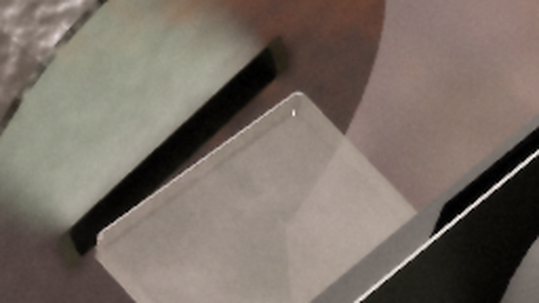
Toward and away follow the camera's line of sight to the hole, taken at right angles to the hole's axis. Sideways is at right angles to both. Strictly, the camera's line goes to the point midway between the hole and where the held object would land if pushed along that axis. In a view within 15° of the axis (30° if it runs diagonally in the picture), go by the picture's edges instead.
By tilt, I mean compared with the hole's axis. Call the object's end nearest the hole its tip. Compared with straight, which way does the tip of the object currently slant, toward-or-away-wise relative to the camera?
Toward the camera

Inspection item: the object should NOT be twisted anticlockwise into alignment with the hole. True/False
False

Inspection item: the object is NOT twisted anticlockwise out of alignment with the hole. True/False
True

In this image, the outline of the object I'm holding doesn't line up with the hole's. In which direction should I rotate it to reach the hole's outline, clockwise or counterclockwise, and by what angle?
Counterclockwise, 9.1°.

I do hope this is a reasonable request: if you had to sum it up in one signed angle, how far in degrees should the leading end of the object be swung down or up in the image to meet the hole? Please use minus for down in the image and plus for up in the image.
-7.2°
